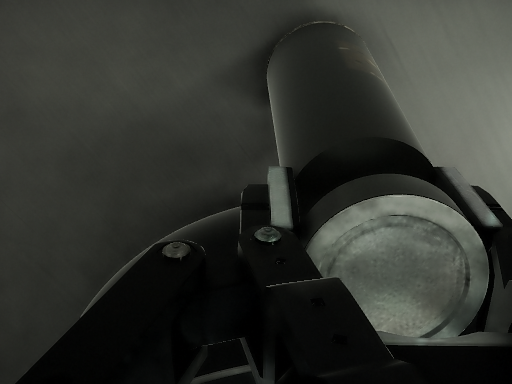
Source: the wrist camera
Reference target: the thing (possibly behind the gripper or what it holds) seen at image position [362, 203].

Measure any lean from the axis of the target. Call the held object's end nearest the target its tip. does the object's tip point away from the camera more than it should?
yes

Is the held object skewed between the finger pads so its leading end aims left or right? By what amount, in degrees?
Right, 1 degree

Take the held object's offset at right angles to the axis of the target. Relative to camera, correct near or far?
Far

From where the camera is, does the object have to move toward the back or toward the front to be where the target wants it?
back

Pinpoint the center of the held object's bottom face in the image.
[380, 256]

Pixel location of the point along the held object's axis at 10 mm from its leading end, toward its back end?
[388, 277]

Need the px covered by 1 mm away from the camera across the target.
3.0

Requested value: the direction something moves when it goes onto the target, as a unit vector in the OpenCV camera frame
[-0.04, -0.56, 0.83]

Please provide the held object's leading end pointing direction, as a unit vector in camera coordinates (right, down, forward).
[0.01, -0.37, 0.93]

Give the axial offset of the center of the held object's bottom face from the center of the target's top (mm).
24.3 mm

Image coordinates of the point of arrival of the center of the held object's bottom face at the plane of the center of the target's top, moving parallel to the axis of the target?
[361, 196]

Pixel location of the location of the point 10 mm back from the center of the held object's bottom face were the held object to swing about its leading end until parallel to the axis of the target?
[390, 286]

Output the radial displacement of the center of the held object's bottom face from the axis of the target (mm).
2.1 mm
